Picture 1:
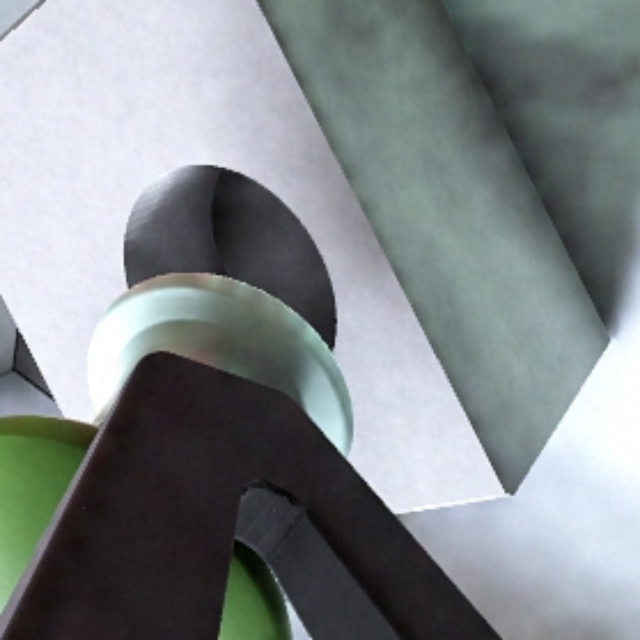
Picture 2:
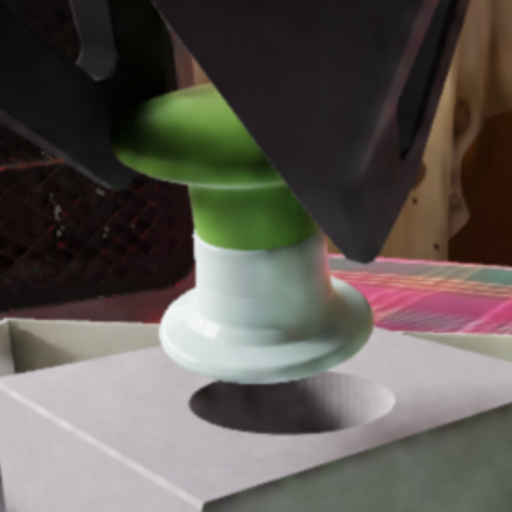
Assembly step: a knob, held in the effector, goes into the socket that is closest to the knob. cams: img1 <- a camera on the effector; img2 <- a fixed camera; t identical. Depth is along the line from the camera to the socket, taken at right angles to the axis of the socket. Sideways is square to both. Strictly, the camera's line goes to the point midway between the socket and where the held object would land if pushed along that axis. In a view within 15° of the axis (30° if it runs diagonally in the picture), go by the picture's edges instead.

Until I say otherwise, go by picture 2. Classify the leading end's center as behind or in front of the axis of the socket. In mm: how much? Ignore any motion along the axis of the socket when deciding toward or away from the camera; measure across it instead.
In front, 10 mm
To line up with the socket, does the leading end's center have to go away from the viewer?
Yes
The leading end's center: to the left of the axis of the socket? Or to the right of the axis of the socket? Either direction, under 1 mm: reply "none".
Left
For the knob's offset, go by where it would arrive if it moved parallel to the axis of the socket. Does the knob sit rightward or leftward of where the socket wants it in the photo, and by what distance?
Leftward, 3 mm
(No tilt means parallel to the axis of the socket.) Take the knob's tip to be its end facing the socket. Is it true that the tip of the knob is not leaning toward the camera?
Yes
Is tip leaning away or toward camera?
away
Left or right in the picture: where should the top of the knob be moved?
Right
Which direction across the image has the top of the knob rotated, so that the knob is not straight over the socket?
Left
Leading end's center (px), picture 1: [219, 394]
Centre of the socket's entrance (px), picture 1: [222, 291]
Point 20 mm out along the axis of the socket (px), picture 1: [114, 358]
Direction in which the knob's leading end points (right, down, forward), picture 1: [0.34, -0.40, 0.85]
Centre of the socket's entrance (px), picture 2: [291, 398]
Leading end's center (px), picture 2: [267, 329]
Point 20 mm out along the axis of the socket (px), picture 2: [289, 275]
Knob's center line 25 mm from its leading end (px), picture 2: [253, 159]
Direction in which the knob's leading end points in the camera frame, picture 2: [0.05, 0.81, 0.58]
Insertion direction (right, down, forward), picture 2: [0.01, 0.93, 0.36]
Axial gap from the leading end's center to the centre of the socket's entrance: 14 mm
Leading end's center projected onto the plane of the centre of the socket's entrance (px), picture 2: [270, 420]
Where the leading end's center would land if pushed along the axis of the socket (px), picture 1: [287, 341]
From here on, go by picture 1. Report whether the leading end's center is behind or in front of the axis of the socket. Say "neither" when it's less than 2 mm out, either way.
In front
